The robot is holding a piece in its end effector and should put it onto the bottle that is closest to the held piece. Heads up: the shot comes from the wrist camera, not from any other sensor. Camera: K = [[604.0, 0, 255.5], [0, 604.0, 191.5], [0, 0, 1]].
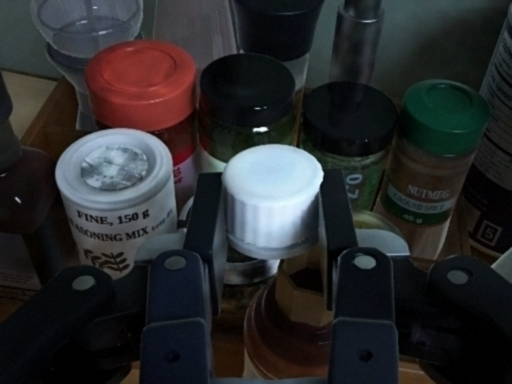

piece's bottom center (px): (273, 223)
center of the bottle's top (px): (317, 263)
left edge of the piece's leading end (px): (222, 220)
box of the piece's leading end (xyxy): [221, 191, 324, 260]
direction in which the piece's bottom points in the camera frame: [0.04, 0.78, 0.62]
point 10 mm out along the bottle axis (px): (320, 243)
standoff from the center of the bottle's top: 16.5 mm
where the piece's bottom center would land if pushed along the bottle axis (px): (270, 258)
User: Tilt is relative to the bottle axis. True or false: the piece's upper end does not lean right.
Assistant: true
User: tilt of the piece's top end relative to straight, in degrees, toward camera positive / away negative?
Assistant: -7°
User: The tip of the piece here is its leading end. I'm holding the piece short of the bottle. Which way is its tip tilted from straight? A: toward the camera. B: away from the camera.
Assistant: A
